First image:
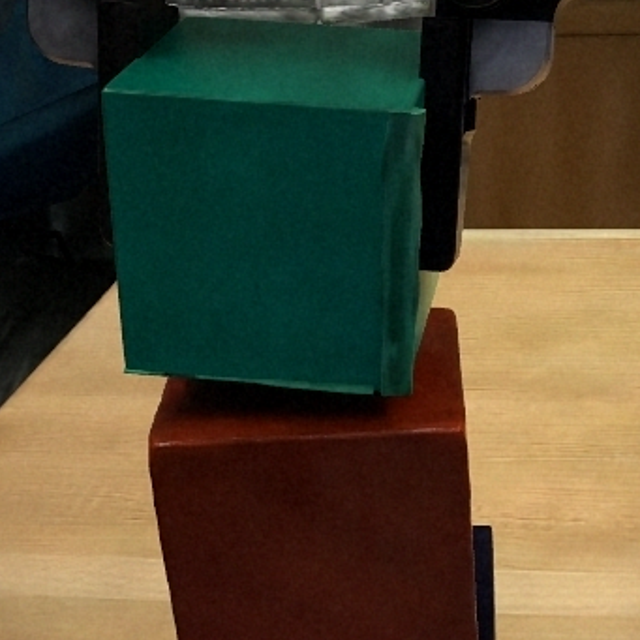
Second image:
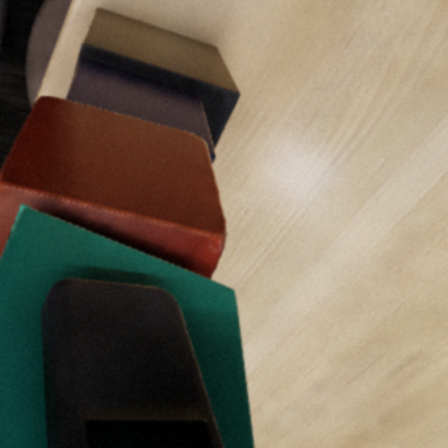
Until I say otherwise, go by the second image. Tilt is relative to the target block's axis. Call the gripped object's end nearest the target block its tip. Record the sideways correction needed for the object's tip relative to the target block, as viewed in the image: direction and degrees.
Left, 4°
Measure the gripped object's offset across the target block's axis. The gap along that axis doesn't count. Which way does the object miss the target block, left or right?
right
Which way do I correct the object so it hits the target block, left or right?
left
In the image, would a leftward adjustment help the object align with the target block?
Yes
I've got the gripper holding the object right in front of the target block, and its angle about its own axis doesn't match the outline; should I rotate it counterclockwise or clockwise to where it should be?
Rotate it 8° counterclockwise.
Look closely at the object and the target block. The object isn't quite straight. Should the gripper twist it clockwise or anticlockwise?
anticlockwise
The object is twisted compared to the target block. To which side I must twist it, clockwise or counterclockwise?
Counterclockwise
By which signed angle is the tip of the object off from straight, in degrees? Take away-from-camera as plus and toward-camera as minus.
-4°
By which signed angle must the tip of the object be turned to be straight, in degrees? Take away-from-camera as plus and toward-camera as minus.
+4°
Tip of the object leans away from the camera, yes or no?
No
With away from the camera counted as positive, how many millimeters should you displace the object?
3 mm
